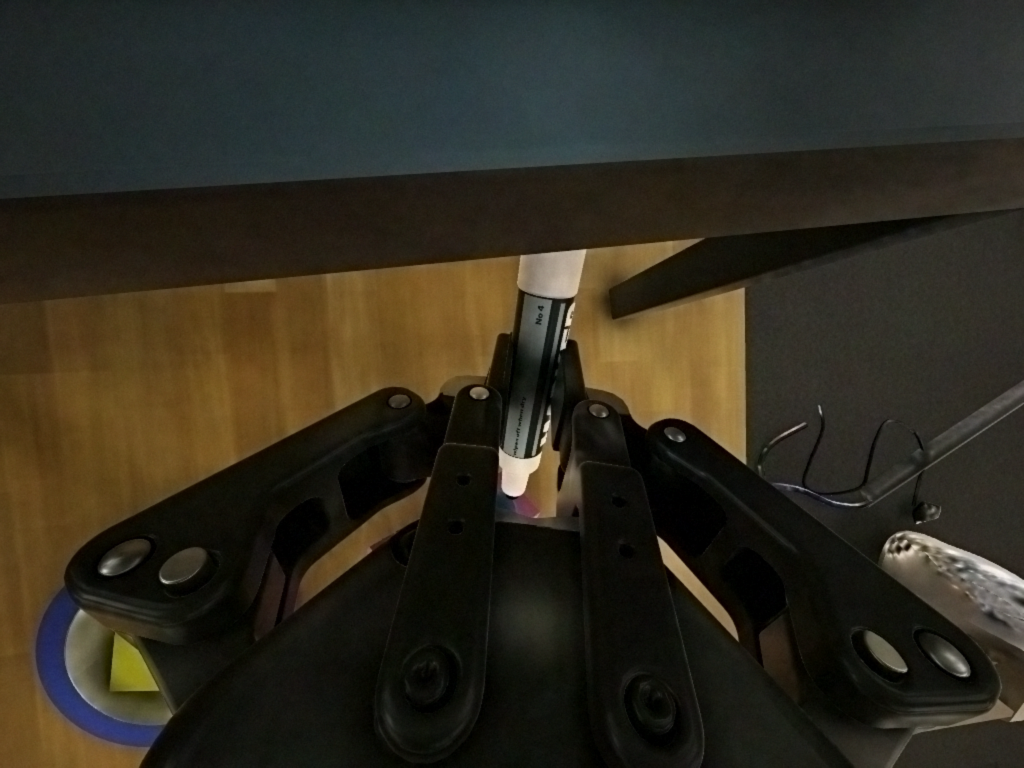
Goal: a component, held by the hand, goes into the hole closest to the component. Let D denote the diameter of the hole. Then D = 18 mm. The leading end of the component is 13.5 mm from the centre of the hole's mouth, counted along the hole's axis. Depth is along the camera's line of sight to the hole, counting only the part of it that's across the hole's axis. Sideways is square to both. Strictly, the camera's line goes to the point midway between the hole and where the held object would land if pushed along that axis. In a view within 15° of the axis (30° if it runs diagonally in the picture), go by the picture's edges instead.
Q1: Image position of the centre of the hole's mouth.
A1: (498, 506)
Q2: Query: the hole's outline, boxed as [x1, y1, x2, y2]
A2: [479, 490, 515, 523]
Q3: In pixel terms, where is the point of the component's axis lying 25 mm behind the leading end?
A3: (518, 454)
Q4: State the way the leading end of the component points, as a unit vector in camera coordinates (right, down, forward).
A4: [-0.12, 0.86, 0.50]
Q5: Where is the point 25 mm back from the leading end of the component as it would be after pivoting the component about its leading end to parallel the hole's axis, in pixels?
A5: (533, 460)
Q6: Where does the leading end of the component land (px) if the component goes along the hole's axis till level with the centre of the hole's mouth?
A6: (501, 514)
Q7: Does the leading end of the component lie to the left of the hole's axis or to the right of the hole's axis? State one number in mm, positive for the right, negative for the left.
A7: 3.3
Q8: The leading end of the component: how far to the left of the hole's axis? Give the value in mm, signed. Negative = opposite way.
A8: -3.3
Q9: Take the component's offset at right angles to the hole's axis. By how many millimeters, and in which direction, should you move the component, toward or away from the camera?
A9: 2.9 mm away from the camera
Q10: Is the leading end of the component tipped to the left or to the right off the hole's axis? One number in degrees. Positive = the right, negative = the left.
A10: 14
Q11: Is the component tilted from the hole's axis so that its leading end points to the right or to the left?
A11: right
